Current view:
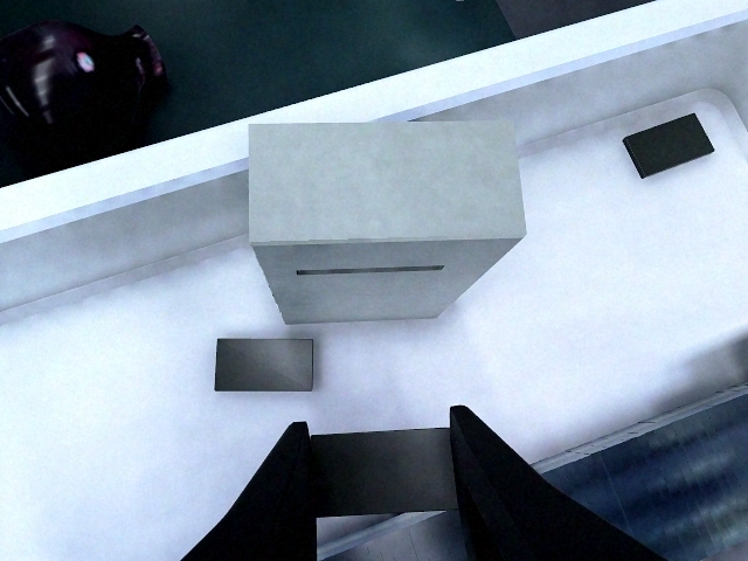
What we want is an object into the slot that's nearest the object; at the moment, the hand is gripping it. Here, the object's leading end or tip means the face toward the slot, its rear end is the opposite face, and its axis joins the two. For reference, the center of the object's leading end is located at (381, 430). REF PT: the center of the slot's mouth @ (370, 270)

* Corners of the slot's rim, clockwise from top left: (295, 270), (445, 265), (441, 270), (296, 275)
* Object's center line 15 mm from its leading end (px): (386, 511)
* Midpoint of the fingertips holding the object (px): (380, 437)
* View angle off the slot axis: 76 deg
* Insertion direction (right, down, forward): [-0.05, -0.97, 0.22]
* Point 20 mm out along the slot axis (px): (376, 371)
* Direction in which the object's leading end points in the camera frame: [-0.06, -0.97, 0.24]
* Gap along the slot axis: 3.11 cm
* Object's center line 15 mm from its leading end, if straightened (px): (386, 511)
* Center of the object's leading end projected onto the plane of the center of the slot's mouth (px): (373, 277)

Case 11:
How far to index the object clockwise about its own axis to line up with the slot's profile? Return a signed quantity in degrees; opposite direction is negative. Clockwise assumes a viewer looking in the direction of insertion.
5

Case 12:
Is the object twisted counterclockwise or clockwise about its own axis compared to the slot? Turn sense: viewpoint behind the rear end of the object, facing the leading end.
Counterclockwise

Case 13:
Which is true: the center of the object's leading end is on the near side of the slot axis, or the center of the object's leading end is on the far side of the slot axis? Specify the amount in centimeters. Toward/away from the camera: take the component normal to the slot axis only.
Far side, 0.62 cm

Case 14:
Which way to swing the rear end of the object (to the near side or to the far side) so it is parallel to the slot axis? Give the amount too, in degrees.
Far side, 1 deg

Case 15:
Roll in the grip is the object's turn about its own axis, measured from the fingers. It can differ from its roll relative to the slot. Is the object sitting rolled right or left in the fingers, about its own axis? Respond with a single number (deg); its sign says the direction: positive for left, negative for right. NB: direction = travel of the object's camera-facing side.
1
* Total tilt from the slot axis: 1 deg
